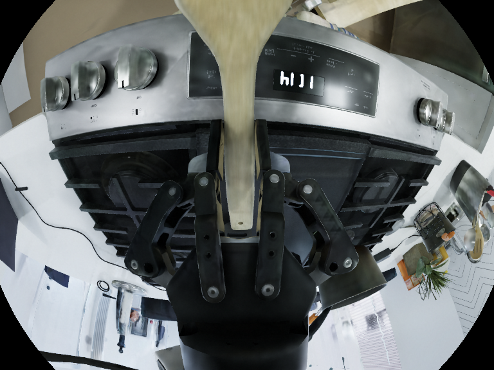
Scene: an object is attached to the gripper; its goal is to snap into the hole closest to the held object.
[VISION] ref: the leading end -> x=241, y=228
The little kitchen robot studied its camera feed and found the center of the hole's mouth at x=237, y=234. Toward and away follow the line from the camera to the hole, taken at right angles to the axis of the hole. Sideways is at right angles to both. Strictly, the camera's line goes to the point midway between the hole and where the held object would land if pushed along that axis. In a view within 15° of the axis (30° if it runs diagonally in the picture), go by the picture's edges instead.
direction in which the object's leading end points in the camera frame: [0.00, 0.65, 0.76]
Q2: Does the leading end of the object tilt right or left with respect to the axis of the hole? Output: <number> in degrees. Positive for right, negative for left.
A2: +13.4
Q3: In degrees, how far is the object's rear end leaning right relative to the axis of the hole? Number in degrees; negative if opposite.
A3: -13.4
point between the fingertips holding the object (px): x=239, y=126
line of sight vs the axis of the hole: 17.8 degrees
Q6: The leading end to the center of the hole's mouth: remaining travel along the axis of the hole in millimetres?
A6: Hard to tell at this size: about 0 to 25 mm. A closer look would help.
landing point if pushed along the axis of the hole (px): x=240, y=231
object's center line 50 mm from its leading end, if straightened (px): x=249, y=213
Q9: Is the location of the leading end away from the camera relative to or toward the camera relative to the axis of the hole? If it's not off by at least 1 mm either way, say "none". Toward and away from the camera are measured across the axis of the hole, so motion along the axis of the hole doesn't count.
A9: away
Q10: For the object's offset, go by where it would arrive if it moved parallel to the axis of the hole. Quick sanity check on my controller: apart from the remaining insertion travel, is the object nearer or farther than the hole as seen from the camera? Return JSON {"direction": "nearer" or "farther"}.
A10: {"direction": "farther"}
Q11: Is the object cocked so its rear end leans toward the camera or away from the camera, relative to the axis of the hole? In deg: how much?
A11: away, 3.4 degrees
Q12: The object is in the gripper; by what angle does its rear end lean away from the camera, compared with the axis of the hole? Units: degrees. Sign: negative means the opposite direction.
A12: +3.4
